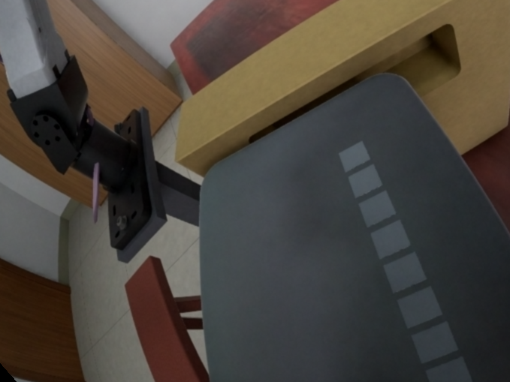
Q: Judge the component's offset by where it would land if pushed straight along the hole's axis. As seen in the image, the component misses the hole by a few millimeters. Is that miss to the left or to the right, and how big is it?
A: To the left, 20.2 mm
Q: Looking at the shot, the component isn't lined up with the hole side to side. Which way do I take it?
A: Right
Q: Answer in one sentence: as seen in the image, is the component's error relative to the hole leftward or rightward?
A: Its error is leftward.
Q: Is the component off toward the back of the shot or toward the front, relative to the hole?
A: Toward the back
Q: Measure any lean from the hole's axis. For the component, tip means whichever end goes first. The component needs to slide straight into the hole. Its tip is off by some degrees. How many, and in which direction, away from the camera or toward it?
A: 4.2 degrees, away from the camera.
